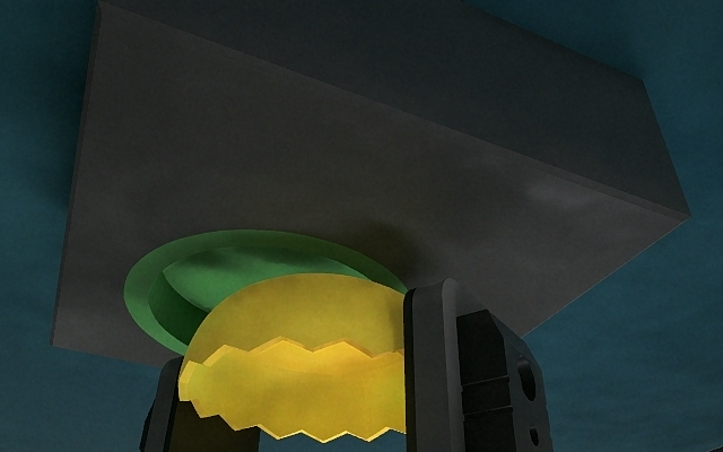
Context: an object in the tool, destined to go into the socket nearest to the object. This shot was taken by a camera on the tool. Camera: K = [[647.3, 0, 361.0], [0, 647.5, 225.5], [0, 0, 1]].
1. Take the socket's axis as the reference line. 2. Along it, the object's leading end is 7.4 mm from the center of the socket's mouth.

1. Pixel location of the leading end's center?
[324, 312]
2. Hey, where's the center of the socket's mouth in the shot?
[272, 316]
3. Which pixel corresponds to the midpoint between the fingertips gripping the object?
[322, 362]
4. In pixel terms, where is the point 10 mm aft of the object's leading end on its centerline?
[321, 362]
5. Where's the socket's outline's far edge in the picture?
[270, 368]
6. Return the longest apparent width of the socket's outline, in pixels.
246
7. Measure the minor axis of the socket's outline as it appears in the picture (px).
121
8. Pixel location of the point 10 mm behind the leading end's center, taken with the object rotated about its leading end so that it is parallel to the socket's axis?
[320, 361]
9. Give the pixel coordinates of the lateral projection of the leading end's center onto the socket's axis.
[268, 348]
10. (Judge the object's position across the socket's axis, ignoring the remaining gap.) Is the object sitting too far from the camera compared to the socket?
No
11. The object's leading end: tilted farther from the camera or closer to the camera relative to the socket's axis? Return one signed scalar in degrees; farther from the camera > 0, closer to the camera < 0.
-3.6
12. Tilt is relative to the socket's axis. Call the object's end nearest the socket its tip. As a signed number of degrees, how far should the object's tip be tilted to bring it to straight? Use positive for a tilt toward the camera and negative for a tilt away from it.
-3.6°
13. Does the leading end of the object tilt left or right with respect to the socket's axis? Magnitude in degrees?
1.0° left
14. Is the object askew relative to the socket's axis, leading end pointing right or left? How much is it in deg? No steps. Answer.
1.0° left
